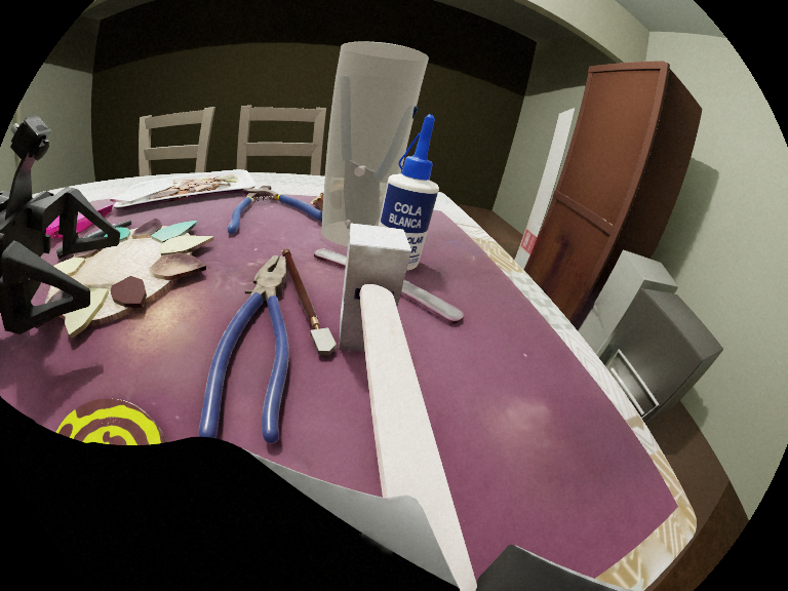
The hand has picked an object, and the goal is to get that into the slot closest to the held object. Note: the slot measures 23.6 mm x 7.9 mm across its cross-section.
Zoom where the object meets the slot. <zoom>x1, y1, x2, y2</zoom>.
<zoom>280, 220, 460, 400</zoom>
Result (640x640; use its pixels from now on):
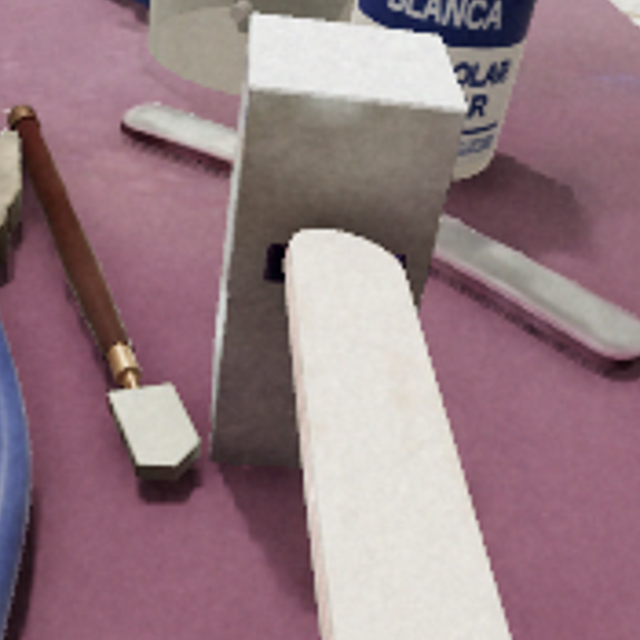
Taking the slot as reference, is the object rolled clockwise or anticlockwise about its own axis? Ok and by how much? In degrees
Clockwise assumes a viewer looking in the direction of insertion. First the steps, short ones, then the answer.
Across its leading end, its midline runs from [309, 234] to [369, 248]
Matched to the slot, that would run from [308, 238] to [370, 244]
So it's rolled about 10° clockwise
=> clockwise, 10°
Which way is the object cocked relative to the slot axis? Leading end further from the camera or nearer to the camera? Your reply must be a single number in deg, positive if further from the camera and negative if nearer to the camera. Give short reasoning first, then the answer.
Leading end at [339, 241]
50 mm back along its center line: [373, 422]
If it were straight, that would be at [366, 451]
The difference has a component of 26.8 px nearer to the camera
At about 5.37 px/mm, that's 26.8 / 5.37 = 5.0 mm
Its tail end leans asin(5.0 / 50) = 6° that way, so its leading end points further from the camera
=> 6
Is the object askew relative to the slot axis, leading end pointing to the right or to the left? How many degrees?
left, 2°
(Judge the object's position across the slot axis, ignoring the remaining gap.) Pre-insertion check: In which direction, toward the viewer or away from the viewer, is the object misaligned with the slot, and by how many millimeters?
Toward the viewer, 12.1 mm
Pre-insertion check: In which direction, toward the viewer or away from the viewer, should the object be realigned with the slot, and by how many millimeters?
Away from the viewer, 12.1 mm
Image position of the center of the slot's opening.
[335, 268]
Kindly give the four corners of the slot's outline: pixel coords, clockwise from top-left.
[273, 244], [401, 255], [394, 290], [268, 280]
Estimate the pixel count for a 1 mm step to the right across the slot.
5.4
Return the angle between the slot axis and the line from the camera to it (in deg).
36°
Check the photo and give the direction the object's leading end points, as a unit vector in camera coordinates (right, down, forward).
[-0.14, -0.49, 0.86]
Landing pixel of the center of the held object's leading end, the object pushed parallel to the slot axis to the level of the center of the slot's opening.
[336, 212]
